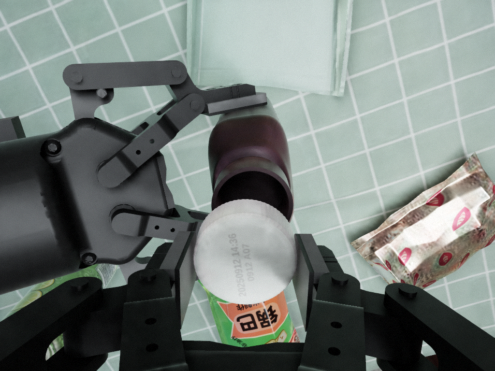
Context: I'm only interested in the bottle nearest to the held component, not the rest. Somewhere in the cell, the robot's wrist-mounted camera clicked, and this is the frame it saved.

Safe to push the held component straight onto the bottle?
No. Shift the held component 3 mm to the right and 16 mm nearer to the camera. Then slide it straight on.
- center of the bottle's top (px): (252, 206)
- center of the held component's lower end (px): (245, 243)
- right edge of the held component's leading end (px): (294, 243)
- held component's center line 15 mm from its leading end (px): (245, 262)
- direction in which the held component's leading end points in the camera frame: [0.01, -0.35, 0.94]
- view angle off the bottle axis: 22 deg
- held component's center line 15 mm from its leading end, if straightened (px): (245, 261)
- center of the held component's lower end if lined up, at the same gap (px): (252, 209)
